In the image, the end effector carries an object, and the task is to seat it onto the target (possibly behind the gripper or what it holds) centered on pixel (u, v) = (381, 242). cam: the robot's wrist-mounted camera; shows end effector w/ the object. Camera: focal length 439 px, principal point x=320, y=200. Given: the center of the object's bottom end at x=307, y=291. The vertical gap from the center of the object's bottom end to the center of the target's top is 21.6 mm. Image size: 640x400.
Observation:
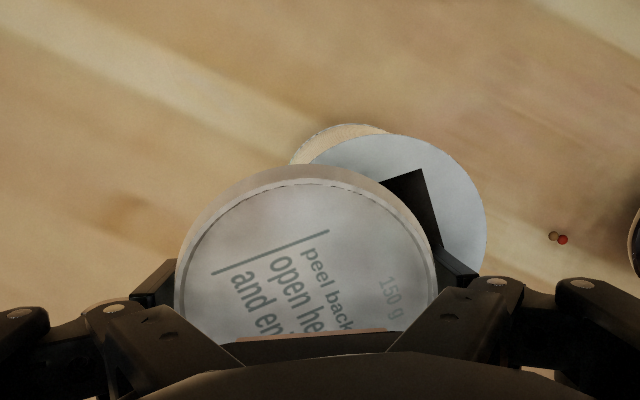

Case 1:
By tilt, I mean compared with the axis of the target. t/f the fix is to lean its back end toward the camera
true

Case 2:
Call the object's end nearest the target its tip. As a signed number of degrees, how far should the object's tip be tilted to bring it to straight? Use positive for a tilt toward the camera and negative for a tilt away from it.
-4°

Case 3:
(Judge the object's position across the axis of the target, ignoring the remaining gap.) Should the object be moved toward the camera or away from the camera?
toward the camera

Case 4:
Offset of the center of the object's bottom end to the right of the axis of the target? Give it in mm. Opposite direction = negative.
-28.0

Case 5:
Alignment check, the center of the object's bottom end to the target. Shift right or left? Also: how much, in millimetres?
28.0 mm right

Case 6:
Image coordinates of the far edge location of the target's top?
x=408, y=337

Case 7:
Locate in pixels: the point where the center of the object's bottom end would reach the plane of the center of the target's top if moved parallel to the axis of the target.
x=306, y=267

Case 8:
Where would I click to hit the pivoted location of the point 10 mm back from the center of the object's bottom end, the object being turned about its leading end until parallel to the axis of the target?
x=307, y=305
